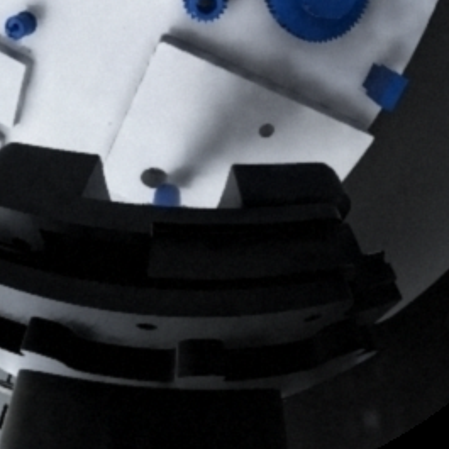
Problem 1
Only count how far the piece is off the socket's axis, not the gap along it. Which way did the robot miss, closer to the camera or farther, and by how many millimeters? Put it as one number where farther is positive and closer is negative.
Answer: +5.5 mm
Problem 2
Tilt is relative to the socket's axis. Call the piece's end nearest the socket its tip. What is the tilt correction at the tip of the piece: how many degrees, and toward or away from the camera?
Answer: 20° toward the camera
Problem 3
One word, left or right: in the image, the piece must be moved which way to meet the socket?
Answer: left
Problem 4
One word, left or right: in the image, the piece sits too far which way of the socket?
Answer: right
